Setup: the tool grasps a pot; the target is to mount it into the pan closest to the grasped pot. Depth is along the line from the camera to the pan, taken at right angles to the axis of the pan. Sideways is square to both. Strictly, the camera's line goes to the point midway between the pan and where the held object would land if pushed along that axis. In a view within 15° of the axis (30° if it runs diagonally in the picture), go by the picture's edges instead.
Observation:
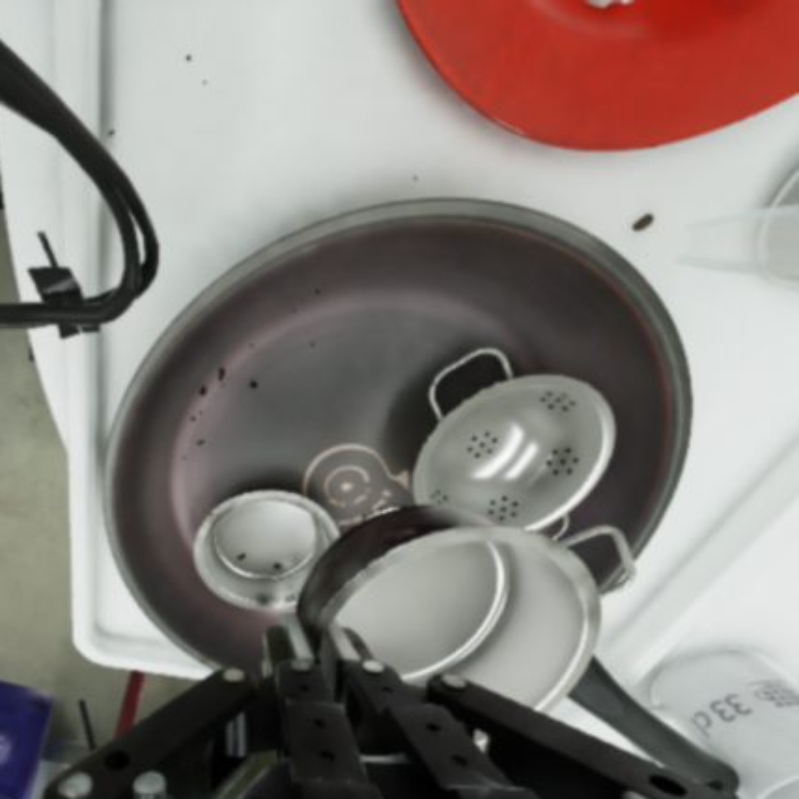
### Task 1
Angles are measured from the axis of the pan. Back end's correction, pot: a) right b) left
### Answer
b
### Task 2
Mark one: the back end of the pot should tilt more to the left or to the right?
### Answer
left
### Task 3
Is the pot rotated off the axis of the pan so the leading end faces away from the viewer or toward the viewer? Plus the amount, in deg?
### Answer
away, 5°
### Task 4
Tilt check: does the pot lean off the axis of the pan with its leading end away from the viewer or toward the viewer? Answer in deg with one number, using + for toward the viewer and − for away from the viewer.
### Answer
-5
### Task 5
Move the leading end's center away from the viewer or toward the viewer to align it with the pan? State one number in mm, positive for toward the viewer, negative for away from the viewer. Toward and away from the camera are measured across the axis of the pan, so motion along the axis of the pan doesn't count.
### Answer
-18
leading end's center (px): (401, 602)
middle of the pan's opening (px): (366, 532)
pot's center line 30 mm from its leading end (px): (438, 649)
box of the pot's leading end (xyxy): [297, 505, 505, 682]
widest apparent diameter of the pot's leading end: 217 px
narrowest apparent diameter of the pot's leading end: 166 px
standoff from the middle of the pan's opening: 80 mm
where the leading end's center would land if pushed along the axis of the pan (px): (359, 506)
